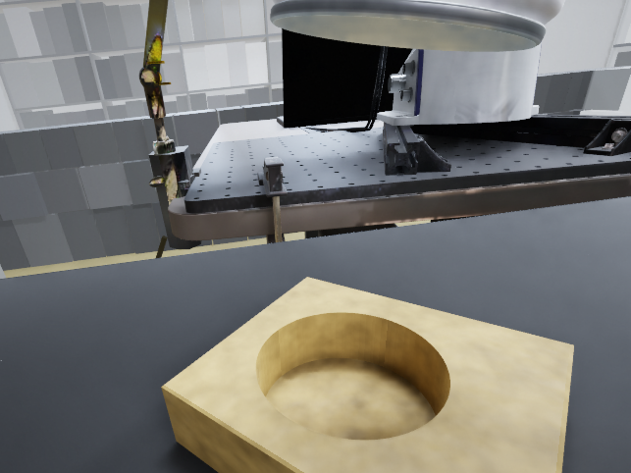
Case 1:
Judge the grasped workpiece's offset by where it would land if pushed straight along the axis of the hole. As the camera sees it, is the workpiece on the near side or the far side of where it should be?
the far side

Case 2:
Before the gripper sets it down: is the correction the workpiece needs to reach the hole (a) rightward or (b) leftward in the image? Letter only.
b

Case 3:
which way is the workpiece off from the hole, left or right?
right

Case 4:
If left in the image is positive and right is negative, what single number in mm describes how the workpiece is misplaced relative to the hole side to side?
-8 mm

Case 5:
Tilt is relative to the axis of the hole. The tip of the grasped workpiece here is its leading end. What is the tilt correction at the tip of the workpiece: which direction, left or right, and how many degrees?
Right, 11°
